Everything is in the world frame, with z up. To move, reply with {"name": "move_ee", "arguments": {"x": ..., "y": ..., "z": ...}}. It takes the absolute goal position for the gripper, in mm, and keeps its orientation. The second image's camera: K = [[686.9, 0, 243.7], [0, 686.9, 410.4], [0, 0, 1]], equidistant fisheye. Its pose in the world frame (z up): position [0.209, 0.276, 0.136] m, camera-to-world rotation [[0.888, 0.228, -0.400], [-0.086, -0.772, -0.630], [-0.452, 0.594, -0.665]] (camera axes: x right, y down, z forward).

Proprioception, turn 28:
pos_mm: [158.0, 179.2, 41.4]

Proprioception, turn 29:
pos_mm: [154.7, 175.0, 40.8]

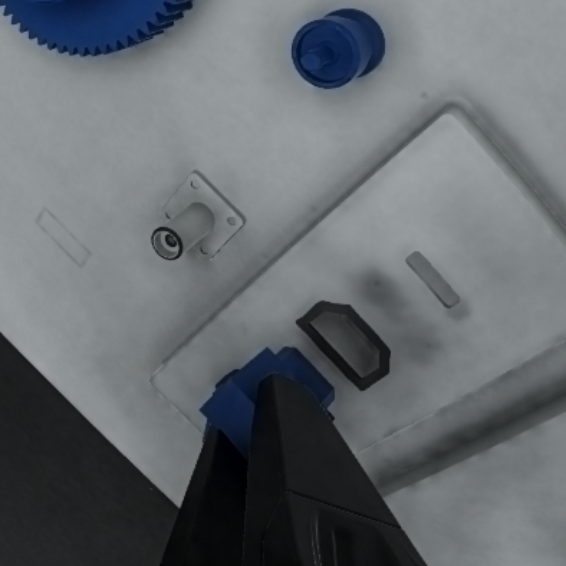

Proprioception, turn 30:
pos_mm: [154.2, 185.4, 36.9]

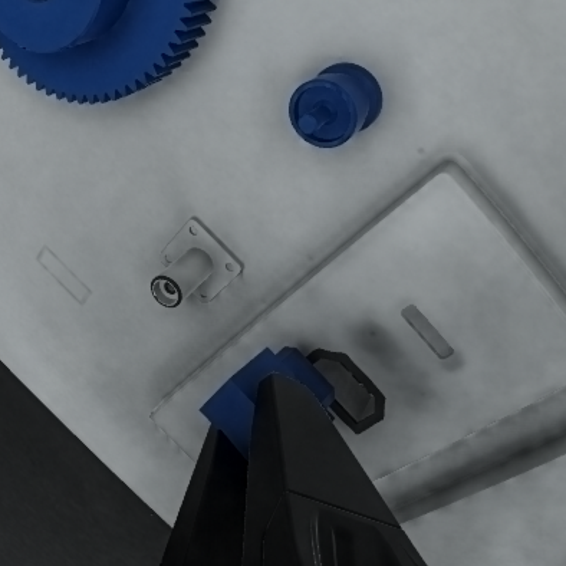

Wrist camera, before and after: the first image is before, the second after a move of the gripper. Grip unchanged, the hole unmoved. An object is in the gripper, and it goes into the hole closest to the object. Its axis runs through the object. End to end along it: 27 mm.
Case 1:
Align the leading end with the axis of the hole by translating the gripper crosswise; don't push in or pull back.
{"name": "move_ee", "arguments": {"x": 162.1, "y": 180.8, "z": 36.9}}
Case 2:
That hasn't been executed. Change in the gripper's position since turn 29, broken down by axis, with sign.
[-0.5, 10.4, -3.9]
